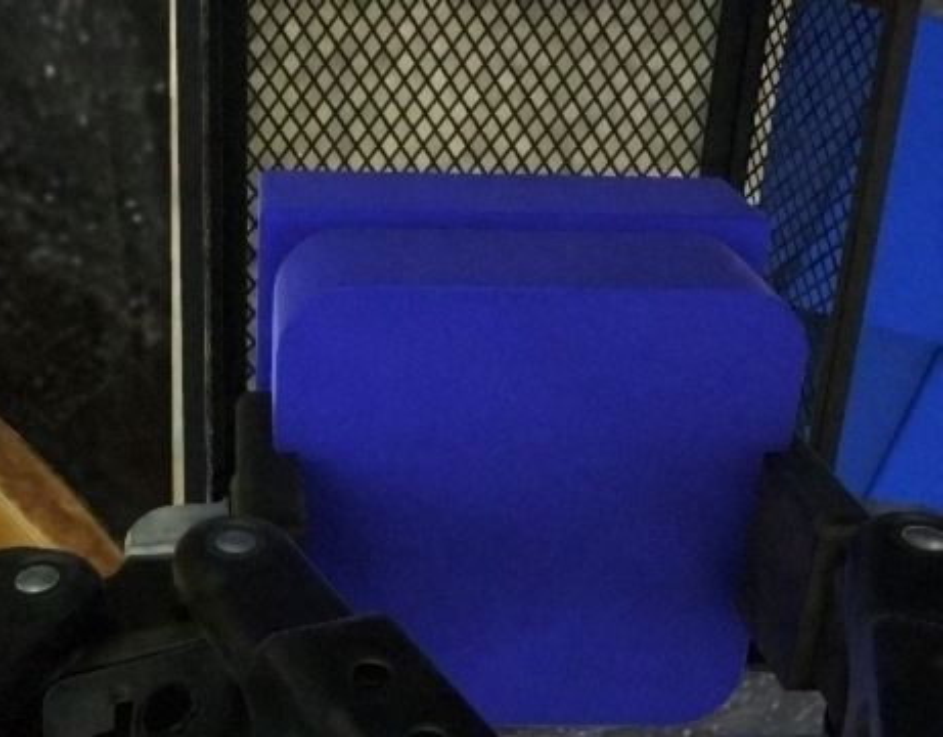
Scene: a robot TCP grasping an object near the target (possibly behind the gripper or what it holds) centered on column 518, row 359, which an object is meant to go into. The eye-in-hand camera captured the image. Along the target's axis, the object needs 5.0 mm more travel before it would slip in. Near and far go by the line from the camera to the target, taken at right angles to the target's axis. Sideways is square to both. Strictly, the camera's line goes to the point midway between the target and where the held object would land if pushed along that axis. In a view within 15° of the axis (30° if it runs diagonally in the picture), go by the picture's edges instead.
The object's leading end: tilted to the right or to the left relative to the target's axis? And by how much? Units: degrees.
left, 0.3°
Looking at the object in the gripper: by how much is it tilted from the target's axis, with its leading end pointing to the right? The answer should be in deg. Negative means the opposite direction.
-0.3
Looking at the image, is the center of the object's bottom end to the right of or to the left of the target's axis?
left
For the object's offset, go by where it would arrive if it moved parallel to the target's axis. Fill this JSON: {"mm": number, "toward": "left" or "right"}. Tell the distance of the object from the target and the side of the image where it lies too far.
{"mm": 7, "toward": "left"}
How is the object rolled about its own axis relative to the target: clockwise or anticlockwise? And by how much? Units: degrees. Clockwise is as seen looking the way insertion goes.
clockwise, 0.6°
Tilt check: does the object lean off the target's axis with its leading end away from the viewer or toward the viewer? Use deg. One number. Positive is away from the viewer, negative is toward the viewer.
-3.1
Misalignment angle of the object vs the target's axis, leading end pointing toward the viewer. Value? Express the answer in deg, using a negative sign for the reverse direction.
3.1
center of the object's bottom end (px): (474, 386)
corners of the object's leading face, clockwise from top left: (258, 168), (726, 177), (660, 573), (252, 570)
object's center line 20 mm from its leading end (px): (497, 450)
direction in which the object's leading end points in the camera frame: [-0.03, -0.41, 0.91]
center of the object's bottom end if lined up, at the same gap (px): (524, 372)
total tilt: 3.1°
